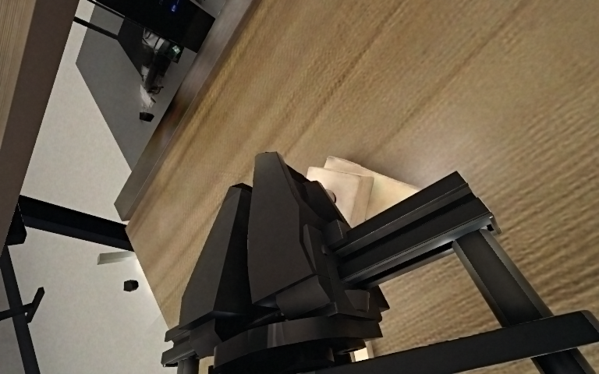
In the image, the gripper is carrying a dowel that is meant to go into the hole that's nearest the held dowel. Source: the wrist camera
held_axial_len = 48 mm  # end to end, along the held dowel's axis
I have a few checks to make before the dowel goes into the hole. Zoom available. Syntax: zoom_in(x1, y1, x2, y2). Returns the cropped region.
zoom_in(280, 150, 380, 250)
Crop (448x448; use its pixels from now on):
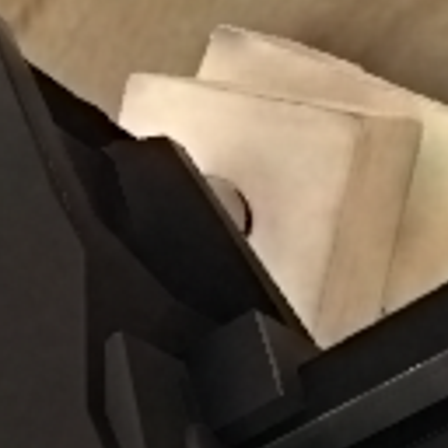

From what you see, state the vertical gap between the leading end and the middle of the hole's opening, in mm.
1.6

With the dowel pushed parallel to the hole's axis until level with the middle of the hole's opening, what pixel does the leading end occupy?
[214, 217]

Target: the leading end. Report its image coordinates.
[209, 218]

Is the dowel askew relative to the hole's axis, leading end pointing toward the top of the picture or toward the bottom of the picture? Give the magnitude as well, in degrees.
4 degrees down

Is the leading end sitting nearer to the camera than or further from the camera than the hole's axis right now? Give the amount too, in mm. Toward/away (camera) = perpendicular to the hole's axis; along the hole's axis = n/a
0.4 mm nearer

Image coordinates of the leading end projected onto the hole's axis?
[206, 220]

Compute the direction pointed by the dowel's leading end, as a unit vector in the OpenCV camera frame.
[0.52, 0.05, 0.86]

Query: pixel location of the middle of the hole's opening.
[211, 219]
